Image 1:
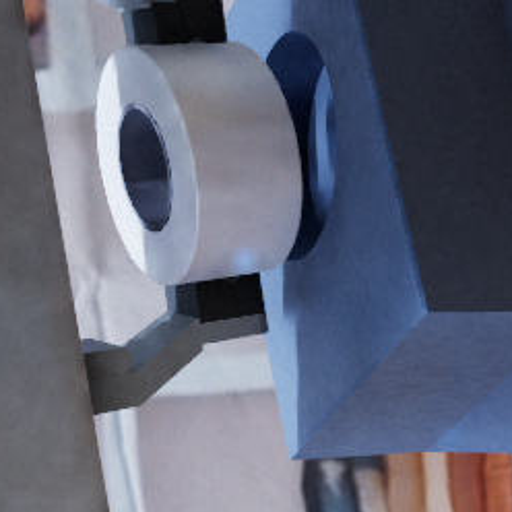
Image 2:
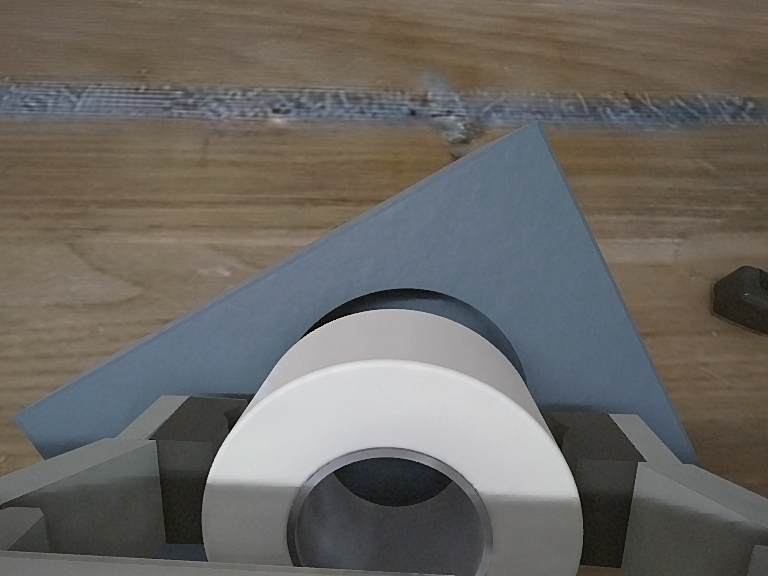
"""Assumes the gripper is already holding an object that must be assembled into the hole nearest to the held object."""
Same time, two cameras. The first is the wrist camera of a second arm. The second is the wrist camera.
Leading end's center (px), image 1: [248, 158]
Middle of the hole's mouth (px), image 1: [291, 147]
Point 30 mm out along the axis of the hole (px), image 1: [162, 138]
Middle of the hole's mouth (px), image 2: [403, 416]
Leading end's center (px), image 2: [394, 445]
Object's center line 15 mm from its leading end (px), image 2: [391, 496]
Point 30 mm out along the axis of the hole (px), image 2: [430, 496]
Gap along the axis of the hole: 10.8 mm
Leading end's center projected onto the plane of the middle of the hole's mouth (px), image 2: [388, 421]
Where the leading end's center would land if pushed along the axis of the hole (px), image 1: [292, 160]
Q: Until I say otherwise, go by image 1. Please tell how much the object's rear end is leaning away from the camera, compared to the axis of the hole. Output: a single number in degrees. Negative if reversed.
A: -5.5
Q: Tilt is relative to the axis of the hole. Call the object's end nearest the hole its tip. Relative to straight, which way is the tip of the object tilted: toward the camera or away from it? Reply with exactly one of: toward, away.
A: away
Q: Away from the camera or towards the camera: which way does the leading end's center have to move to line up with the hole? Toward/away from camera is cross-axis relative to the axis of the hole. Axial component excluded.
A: Away
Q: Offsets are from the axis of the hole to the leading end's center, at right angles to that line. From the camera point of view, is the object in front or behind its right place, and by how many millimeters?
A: In front, 1.1 mm
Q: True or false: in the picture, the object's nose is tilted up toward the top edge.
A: True
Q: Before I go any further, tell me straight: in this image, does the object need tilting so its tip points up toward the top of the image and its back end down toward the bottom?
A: No
